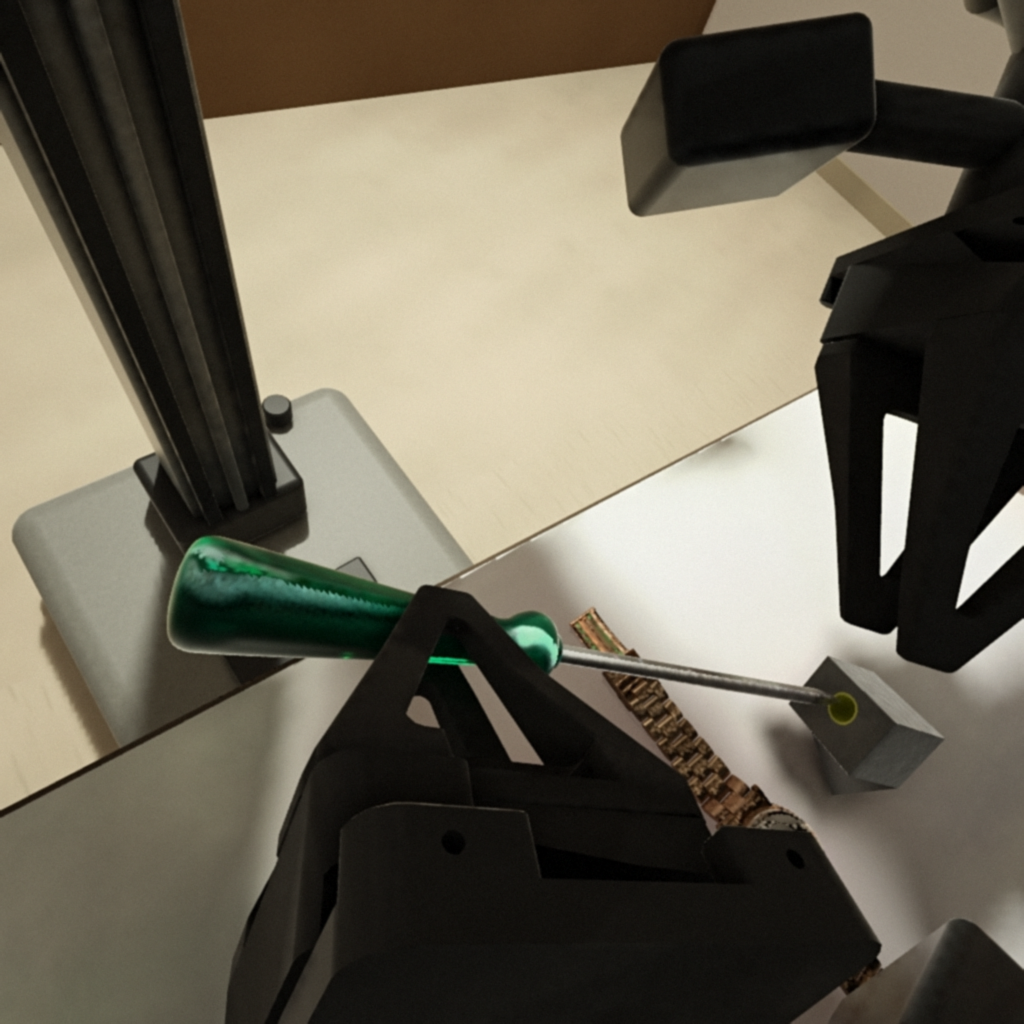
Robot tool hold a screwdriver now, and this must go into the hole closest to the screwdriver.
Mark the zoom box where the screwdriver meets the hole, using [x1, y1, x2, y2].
[790, 640, 890, 740]
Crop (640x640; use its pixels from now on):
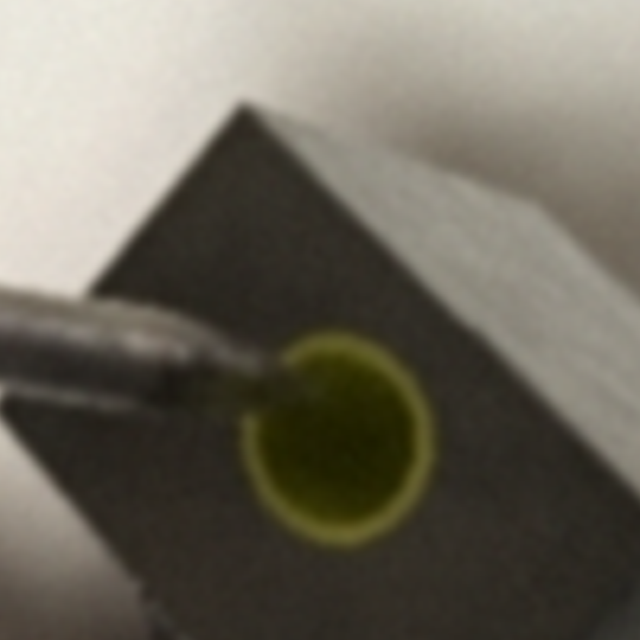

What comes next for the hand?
Swing the screwdriver's back end 6° toward the top of the picture, pivoting on its leading end. Shift the screwdriver 2.3 mm toward the bottom of the picture. Then slide it straight in.

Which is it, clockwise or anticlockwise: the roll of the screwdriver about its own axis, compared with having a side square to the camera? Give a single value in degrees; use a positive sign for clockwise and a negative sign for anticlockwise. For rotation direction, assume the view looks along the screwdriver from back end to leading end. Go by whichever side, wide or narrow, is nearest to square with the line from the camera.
30

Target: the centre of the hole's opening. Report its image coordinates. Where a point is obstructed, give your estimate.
[335, 438]

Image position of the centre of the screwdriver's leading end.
[317, 389]

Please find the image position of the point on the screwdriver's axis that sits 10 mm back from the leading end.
[193, 368]

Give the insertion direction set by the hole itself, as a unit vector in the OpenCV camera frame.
[0.86, 0.33, 0.39]

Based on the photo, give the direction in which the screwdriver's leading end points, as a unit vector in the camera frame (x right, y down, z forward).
[0.89, 0.23, 0.39]

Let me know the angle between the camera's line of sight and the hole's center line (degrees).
36

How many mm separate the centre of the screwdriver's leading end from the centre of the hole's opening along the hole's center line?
1.9 mm

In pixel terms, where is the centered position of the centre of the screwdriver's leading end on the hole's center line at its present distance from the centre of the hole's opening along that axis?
[313, 431]

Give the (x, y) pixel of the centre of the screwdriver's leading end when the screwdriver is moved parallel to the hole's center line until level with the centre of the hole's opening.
[339, 396]
